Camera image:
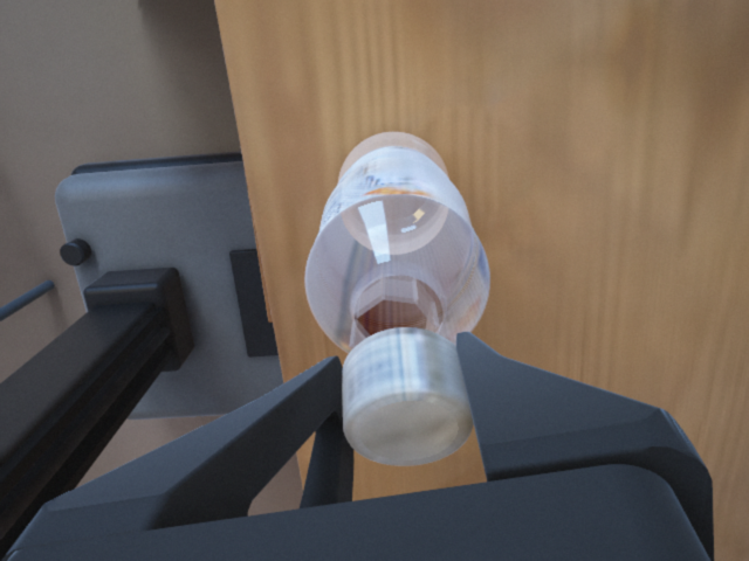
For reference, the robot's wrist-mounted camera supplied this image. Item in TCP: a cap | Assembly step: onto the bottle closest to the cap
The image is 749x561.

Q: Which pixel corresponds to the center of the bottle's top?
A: (393, 336)
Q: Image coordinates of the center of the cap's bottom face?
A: (402, 365)
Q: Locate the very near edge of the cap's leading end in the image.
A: (402, 325)
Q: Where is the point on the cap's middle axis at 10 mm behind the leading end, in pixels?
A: (405, 398)
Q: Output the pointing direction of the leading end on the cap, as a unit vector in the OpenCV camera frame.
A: [-0.03, -0.63, 0.77]
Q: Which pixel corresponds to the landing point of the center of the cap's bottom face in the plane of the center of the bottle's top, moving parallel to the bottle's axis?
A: (401, 345)
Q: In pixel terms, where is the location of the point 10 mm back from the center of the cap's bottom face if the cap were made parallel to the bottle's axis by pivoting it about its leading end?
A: (403, 387)
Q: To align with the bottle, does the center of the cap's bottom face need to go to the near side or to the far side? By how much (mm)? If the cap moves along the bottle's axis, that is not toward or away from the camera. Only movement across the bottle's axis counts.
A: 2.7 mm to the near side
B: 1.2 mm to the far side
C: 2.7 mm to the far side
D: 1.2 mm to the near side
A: A
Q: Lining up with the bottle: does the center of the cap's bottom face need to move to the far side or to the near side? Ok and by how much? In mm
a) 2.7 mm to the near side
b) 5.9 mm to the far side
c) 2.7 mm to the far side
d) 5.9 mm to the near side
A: a
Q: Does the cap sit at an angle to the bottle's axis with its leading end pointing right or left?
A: left
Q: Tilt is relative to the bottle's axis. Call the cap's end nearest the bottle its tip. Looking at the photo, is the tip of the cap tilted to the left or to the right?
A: To the left.
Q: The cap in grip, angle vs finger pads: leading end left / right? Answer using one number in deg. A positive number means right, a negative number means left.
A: -2
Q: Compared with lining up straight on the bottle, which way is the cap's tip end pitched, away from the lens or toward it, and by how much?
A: Toward the lens, 18°
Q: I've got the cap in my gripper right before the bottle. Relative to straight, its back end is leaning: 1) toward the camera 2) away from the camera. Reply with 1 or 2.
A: 2
